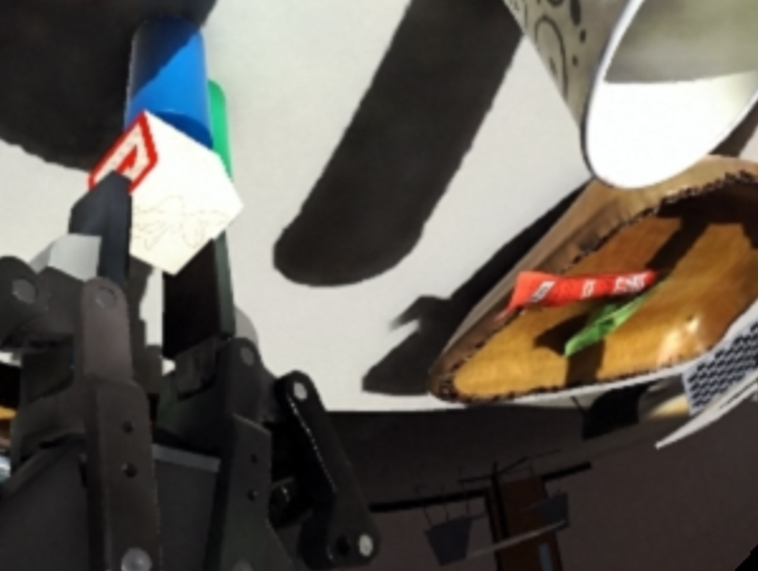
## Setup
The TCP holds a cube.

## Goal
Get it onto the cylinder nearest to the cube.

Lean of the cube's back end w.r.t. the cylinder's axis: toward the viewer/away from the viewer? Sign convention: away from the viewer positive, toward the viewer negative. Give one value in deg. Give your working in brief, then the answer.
If it were straight, the cube would be seen about 45° from end-on
It's seen about 33° from end-on
Its back end leans 45 - 33 = 12° toward the viewer, so its leading end points away from the viewer
Answer: -12
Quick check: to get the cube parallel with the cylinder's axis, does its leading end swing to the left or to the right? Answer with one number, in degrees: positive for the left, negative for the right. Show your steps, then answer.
Leading end at [153, 167]
20 mm back along its center line: [163, 203]
If it were straight, that would be at [150, 214]
The difference has a component of 12.2 px to the right
At about 3.46 px/mm, that's 12.2 / 3.46 = 3.5 mm
Its back end leans asin(3.5 / 20) = 10° that way, so its leading end points to the left
Answer: -10
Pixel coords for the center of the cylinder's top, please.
[167, 146]
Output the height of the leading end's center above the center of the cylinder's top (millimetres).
7.5 mm
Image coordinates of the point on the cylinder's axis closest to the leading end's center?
[167, 162]
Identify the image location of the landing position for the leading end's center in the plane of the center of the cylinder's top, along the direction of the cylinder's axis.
[154, 150]
